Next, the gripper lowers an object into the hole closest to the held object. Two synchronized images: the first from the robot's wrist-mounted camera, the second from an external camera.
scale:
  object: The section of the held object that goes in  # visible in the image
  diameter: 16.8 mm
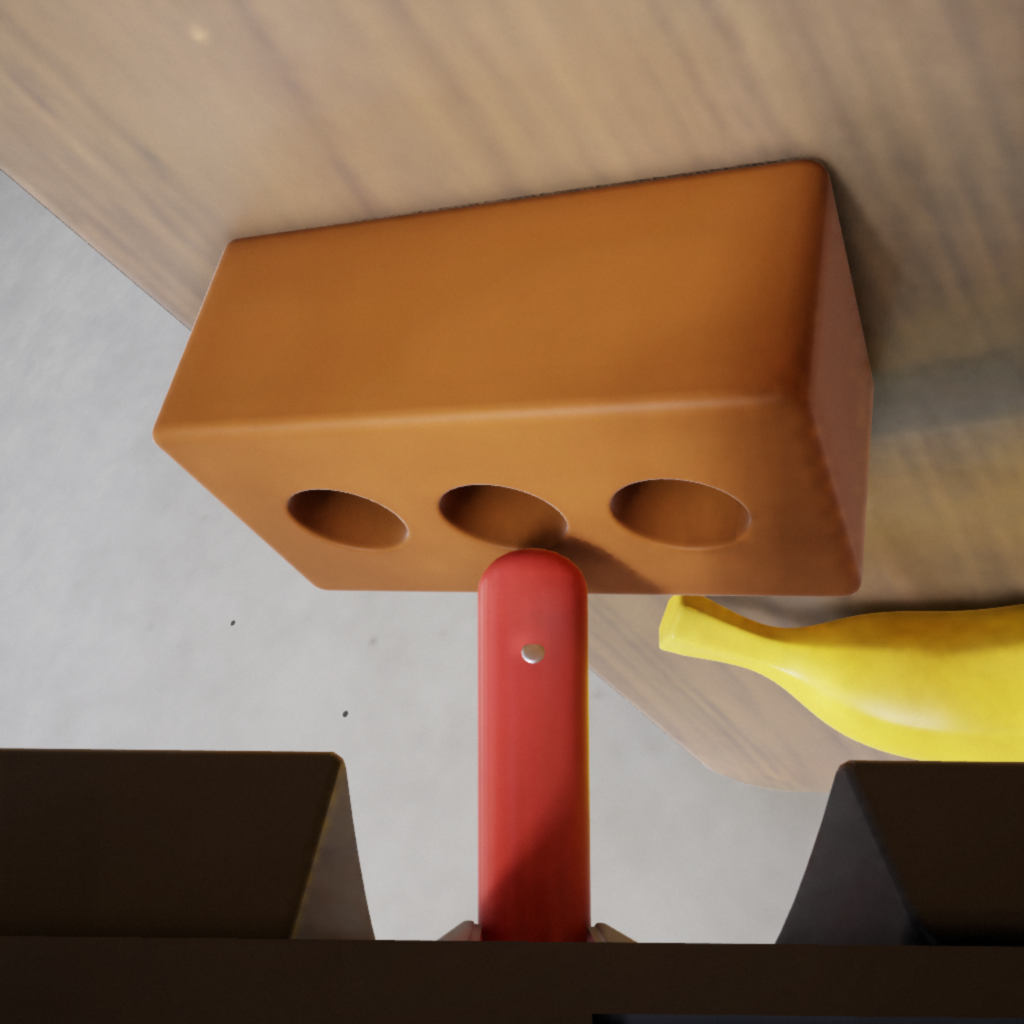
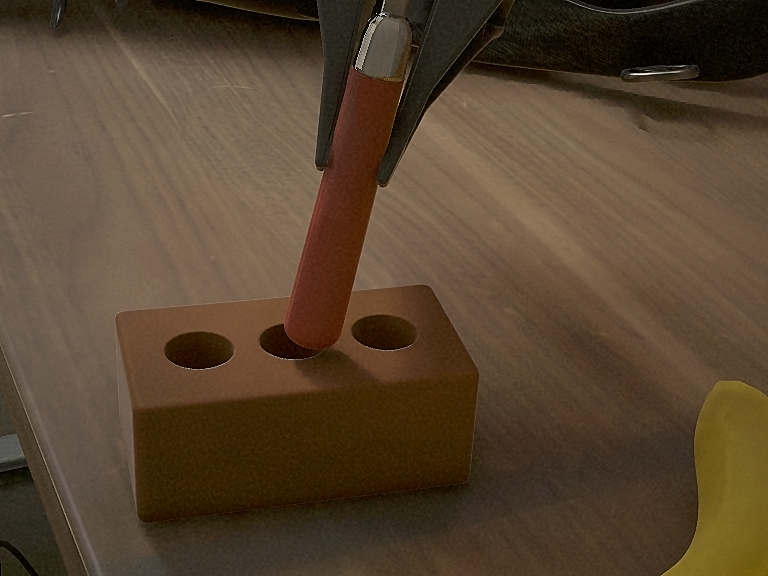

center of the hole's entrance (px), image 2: (293, 340)
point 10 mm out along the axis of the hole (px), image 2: (294, 311)
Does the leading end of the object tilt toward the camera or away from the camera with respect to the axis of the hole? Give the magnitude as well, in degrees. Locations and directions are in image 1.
away, 1°
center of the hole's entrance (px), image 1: (503, 518)
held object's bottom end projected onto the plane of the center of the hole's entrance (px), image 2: (308, 351)
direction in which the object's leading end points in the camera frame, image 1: [0.00, -0.88, 0.48]
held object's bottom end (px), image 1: (532, 557)
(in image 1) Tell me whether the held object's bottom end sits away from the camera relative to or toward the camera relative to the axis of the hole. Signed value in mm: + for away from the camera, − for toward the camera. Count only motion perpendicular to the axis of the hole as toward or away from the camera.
4.4
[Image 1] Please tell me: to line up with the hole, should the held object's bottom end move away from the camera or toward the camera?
toward
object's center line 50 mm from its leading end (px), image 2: (347, 192)
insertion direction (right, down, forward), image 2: [-0.06, 0.86, 0.50]
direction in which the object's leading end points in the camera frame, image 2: [-0.24, 0.83, 0.50]
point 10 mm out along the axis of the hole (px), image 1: (490, 577)
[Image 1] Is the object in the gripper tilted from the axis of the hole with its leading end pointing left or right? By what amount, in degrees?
left, 10°
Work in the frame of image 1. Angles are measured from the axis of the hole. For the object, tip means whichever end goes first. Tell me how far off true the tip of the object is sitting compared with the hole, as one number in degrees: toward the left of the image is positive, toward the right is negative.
10°
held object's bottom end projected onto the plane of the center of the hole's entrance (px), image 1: (536, 538)
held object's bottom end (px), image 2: (308, 342)
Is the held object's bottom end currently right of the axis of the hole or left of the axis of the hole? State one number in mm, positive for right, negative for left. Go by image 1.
5.6
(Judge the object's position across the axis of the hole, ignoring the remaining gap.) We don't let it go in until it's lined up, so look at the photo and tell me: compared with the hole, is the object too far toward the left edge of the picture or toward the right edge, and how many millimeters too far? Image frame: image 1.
Toward the right edge, 5.6 mm
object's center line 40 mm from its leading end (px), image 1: (533, 816)
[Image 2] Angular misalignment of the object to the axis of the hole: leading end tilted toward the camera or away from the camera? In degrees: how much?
away, 1°
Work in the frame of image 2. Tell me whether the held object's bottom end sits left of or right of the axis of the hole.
right
